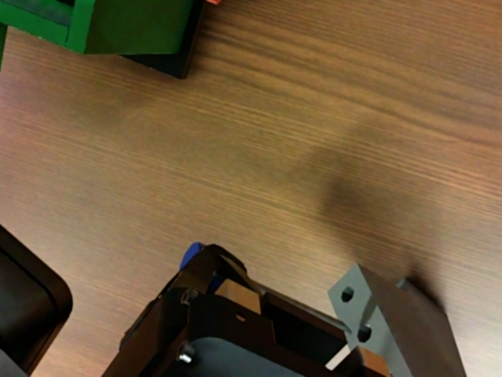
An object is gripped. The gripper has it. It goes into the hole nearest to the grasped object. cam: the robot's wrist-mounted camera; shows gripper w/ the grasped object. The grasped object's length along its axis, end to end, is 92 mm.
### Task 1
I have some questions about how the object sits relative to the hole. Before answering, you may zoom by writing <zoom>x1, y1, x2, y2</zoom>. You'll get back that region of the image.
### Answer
<zoom>320, 277, 420, 377</zoom>
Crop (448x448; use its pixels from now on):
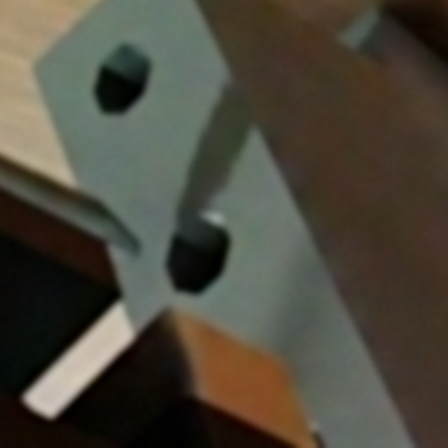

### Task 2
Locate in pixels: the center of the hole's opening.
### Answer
(197, 253)

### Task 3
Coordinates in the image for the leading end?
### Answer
(135, 251)

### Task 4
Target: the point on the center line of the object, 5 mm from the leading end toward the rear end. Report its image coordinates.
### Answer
(101, 235)

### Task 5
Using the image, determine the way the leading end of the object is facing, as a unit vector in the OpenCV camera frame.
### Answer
[0.81, 0.44, 0.38]

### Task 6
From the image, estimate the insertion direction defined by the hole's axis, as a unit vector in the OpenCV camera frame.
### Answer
[0.78, 0.47, 0.42]

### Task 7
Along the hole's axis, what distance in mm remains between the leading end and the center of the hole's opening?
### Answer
4.4 mm

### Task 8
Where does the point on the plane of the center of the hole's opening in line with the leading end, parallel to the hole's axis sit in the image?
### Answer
(162, 265)

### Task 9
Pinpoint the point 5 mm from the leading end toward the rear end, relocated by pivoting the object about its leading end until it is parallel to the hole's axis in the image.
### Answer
(103, 234)

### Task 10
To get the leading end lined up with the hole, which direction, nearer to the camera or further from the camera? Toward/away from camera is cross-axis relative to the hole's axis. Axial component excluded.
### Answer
Nearer

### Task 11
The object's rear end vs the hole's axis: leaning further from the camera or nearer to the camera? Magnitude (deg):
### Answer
Further, 3°

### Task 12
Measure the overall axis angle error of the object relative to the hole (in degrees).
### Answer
3°
